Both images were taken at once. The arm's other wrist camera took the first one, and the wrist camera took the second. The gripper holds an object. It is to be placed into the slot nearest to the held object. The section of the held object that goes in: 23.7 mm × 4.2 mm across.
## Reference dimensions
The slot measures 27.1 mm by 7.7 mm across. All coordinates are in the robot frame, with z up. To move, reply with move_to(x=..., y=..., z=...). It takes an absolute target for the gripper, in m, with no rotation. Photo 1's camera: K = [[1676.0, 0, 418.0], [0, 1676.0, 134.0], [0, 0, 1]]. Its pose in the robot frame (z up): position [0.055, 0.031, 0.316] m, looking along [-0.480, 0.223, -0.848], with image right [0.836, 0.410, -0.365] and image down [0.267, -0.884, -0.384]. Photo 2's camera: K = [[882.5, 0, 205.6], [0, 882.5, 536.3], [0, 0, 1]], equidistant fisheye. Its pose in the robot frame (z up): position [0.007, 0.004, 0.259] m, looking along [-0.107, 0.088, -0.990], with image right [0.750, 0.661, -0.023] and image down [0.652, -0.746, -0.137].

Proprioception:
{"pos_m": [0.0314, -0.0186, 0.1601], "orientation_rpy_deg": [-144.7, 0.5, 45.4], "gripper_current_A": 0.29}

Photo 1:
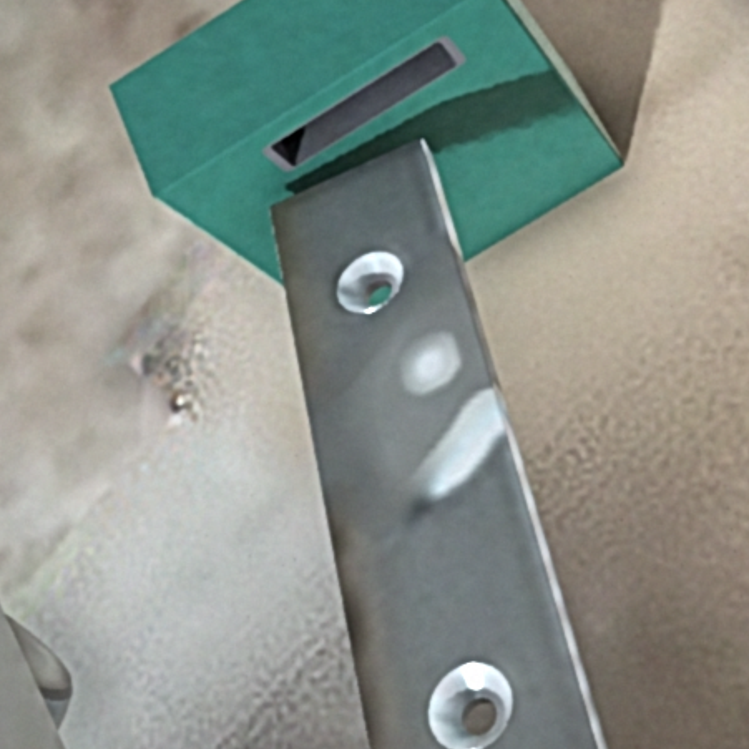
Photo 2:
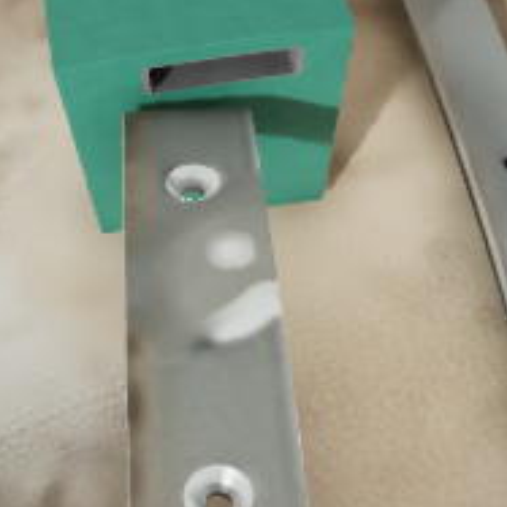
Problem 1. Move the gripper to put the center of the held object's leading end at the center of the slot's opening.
move_to(x=0.0327, y=-0.0097, z=0.1672)
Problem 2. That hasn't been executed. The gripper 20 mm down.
move_to(x=0.0314, y=-0.0186, z=0.1401)
